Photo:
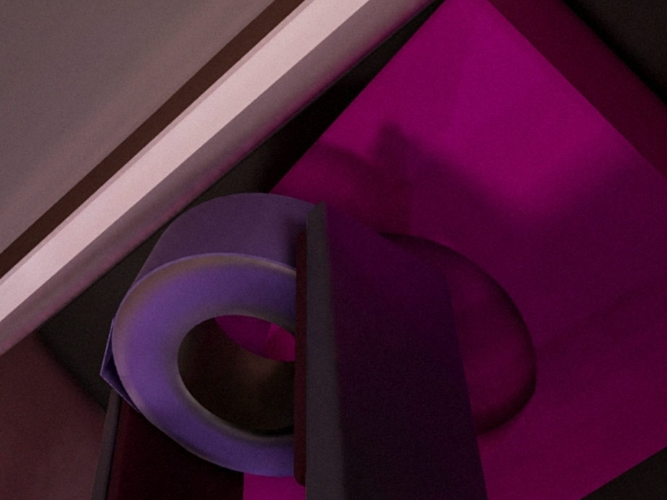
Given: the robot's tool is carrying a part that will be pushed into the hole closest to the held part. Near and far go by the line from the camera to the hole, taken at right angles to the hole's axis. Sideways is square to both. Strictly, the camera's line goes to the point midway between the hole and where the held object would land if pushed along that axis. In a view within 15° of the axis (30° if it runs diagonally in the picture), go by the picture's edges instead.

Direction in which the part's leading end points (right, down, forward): [0.23, -0.59, 0.78]

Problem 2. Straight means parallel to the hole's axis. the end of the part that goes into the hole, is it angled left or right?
left

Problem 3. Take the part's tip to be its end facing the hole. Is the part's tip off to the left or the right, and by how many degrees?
The left, 13°

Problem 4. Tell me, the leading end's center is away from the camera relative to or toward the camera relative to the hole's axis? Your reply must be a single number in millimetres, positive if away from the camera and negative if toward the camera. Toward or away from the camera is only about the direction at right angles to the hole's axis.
-4.1

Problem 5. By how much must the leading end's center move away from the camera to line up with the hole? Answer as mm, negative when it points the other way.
4.1
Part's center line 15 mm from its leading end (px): (242, 366)
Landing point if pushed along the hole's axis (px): (305, 265)
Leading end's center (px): (266, 308)

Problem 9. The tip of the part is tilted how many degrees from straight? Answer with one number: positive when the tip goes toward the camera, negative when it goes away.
+3°

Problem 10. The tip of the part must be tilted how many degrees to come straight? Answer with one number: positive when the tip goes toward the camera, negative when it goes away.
-3°
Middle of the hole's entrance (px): (391, 356)
